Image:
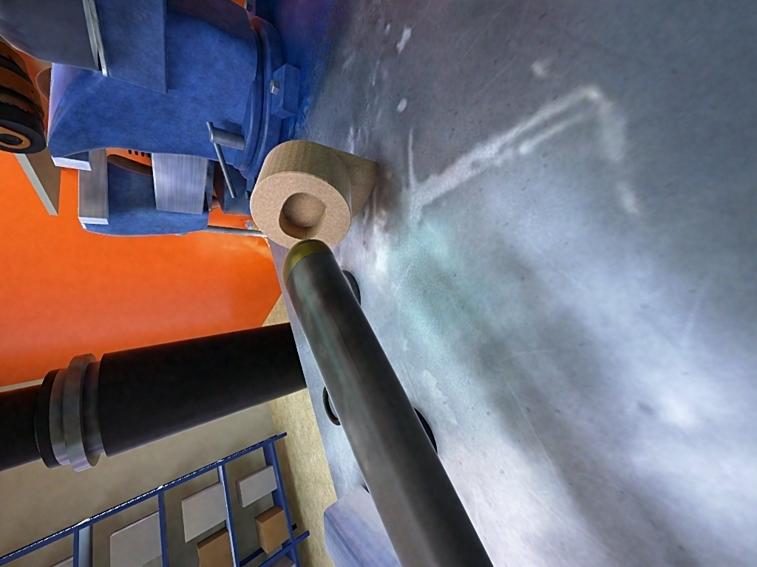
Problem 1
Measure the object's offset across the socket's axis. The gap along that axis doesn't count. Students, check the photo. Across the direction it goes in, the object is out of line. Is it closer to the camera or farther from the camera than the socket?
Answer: Farther
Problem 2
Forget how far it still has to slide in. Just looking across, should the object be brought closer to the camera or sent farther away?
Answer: closer
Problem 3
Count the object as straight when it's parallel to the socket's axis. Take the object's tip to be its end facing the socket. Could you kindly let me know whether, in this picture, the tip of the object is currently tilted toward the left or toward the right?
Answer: The tip is tilted toward the left.
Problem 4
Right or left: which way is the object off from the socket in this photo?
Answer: It's off to the right.
